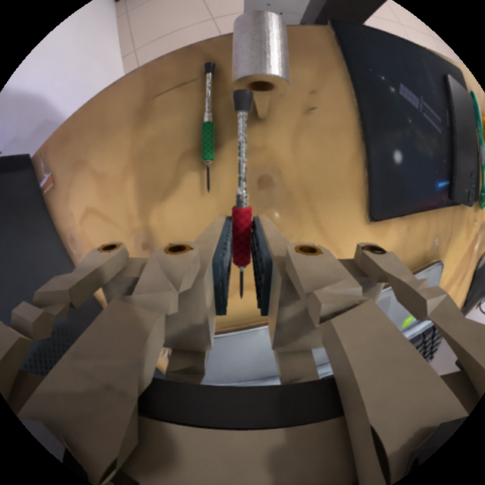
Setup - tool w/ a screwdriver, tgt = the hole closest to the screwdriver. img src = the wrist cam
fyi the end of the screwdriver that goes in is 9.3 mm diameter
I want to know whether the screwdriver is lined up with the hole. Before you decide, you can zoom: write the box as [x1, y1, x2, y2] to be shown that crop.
[150, 50, 280, 180]
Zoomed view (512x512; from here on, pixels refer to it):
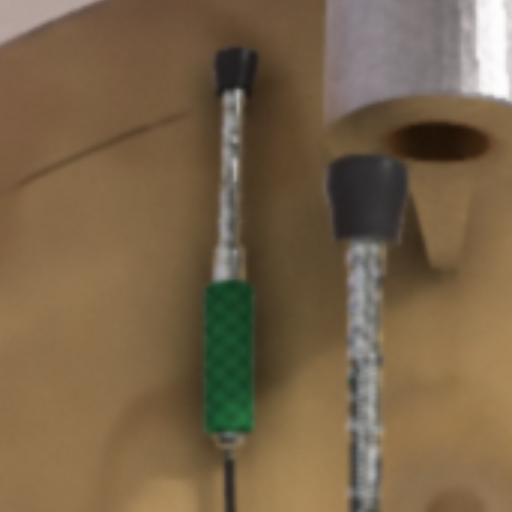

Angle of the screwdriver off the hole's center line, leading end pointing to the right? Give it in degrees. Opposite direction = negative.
0

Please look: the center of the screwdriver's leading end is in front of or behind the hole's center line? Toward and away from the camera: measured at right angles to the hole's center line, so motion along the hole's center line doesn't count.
In front

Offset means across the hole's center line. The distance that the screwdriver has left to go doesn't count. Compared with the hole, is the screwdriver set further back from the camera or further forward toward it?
Further forward

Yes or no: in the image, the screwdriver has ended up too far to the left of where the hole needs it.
Yes

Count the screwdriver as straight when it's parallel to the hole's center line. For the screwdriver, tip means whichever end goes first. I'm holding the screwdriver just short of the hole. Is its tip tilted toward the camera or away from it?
Toward the camera.

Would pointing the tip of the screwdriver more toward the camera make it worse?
Yes

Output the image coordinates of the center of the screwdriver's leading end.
[367, 164]

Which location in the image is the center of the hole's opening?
[438, 143]

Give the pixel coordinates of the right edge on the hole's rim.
[490, 145]

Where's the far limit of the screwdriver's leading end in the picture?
[369, 176]

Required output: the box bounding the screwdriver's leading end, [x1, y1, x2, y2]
[325, 151, 408, 176]

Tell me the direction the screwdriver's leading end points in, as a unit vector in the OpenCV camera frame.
[0.01, -0.91, -0.41]

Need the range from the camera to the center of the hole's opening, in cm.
10.2 cm

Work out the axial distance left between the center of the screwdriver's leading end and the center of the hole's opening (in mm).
5.6 mm

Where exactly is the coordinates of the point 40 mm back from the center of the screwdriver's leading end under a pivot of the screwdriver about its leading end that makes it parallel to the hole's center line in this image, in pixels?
[364, 499]

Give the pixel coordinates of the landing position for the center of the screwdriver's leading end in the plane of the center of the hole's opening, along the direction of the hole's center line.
[367, 124]
